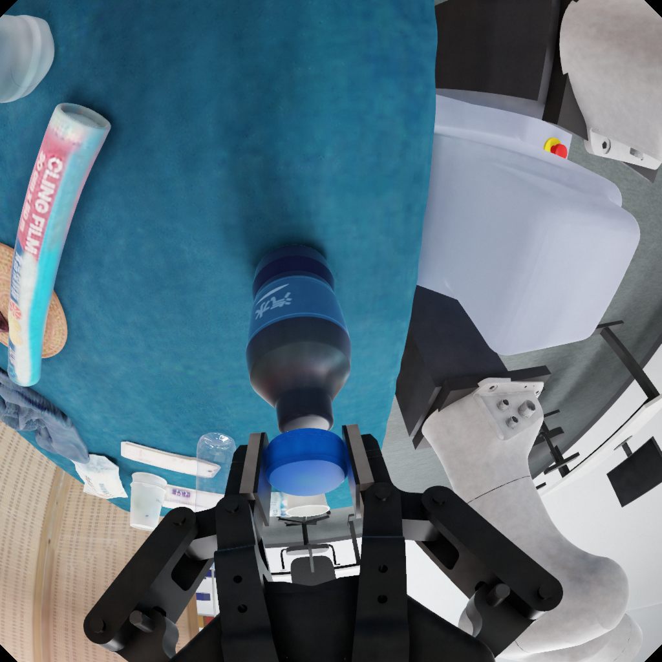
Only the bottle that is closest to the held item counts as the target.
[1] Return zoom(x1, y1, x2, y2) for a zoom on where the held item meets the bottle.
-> zoom(220, 340, 380, 500)
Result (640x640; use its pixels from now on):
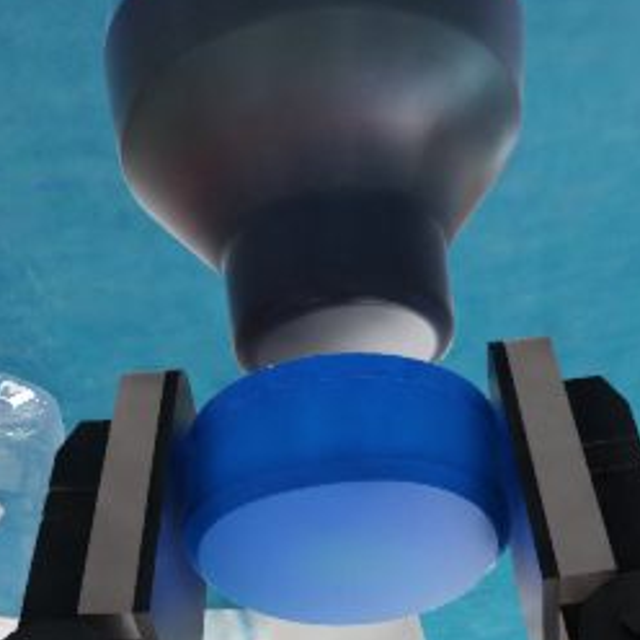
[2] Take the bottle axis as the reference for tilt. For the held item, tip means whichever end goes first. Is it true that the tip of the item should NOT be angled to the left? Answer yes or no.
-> no
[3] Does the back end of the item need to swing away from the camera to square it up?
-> Yes
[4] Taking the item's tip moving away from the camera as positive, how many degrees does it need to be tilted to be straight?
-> -11.1°
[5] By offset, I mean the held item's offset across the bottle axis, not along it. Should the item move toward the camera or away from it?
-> away
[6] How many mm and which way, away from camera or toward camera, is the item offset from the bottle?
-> 8.6 mm toward the camera.
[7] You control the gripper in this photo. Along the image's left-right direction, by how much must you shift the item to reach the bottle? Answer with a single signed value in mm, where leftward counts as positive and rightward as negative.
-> -1.5 mm
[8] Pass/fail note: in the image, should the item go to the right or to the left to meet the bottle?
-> To the right
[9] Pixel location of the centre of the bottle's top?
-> [345, 354]
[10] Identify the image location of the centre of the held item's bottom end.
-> [343, 446]
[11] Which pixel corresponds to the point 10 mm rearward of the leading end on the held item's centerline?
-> [349, 520]
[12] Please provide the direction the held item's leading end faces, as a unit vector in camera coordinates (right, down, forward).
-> [-0.11, -0.52, 0.85]
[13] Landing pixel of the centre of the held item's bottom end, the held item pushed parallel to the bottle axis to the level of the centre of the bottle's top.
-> [329, 319]
